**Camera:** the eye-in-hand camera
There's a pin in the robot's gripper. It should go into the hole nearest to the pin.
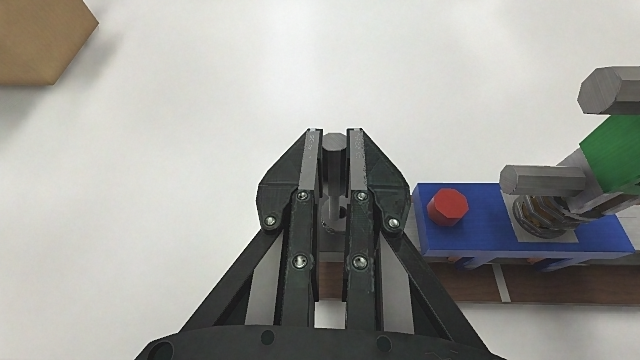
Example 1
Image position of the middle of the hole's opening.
(340, 212)

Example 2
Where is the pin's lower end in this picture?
(334, 218)

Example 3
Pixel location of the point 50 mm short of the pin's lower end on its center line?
(334, 151)

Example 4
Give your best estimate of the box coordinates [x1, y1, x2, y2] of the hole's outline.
[334, 207, 346, 217]

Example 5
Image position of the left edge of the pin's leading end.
(329, 218)

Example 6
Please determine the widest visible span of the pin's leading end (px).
10 px

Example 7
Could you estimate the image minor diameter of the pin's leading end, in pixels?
8 px

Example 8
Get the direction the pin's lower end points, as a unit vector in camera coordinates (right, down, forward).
[0.03, 0.73, 0.68]

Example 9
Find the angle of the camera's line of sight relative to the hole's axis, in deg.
23°

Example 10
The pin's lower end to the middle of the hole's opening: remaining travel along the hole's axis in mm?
3.5 mm

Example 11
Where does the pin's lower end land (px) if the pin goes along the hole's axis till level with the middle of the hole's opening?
(334, 220)

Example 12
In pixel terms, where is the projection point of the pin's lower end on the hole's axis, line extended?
(340, 210)

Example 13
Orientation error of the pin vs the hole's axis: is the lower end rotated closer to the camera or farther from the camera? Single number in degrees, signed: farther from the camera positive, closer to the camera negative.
-17

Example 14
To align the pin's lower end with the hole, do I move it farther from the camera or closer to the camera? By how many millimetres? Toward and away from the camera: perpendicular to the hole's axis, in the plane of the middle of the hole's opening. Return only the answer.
farther, 5.5 mm

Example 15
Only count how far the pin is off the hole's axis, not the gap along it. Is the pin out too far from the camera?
No

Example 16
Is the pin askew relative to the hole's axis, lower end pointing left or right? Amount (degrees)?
right, 2°

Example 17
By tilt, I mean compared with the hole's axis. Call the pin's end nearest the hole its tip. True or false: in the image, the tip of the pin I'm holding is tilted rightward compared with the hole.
True
